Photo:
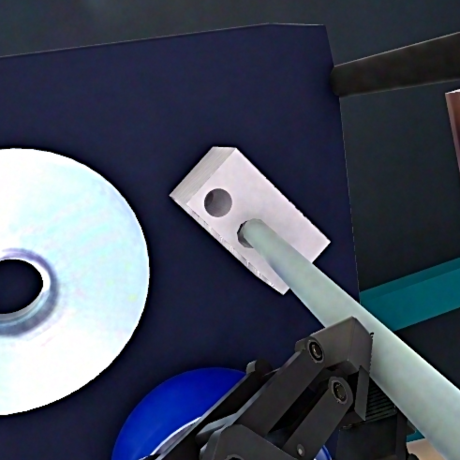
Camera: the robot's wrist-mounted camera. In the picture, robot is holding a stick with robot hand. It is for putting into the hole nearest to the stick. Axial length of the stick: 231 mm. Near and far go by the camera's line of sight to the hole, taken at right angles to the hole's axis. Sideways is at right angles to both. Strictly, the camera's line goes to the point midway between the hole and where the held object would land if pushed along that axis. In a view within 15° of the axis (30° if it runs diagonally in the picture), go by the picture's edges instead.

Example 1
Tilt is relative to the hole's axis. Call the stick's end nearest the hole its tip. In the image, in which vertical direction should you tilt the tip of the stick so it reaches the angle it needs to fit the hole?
Down
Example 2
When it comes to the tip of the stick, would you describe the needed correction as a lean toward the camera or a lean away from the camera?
Toward
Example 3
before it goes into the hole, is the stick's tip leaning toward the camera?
no
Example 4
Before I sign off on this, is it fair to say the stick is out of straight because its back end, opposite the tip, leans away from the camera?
No
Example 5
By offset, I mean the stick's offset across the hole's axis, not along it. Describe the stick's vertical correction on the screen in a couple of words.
Move it down
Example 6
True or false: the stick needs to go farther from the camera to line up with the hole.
True
